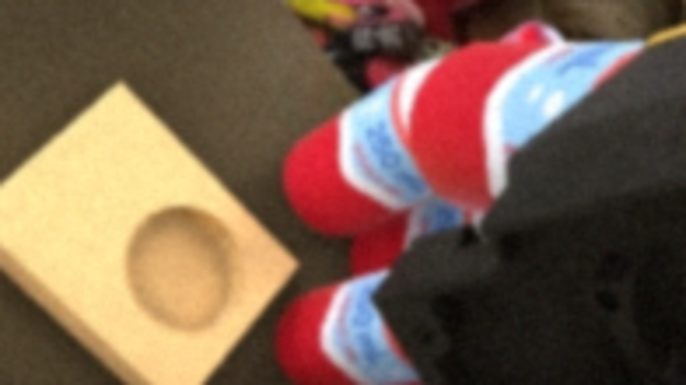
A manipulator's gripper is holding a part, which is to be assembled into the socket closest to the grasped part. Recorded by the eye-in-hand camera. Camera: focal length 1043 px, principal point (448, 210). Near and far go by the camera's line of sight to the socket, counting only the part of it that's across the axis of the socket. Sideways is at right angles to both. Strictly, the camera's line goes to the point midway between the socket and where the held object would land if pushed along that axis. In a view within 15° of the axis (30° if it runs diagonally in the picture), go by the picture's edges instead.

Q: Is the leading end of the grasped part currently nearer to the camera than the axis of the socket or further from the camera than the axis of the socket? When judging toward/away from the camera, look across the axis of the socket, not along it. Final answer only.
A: further

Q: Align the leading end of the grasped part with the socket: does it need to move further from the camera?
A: no
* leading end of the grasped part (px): (477, 125)
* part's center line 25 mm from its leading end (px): (523, 132)
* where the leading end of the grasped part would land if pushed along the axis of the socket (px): (242, 254)
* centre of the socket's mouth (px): (187, 267)

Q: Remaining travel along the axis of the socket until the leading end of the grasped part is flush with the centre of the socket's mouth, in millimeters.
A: Hard to tell at this size: about 127 to 167 mm. A closer look would settle it.
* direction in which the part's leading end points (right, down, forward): [-0.45, -0.14, 0.88]

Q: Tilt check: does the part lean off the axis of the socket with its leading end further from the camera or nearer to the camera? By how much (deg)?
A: further, 21.9 degrees

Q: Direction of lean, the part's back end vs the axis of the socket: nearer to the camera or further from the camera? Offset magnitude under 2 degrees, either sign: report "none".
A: nearer

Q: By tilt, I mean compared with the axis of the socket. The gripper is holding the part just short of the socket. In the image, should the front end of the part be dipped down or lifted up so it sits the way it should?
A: down

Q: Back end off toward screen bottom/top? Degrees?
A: Toward screen bottom, 16.7°
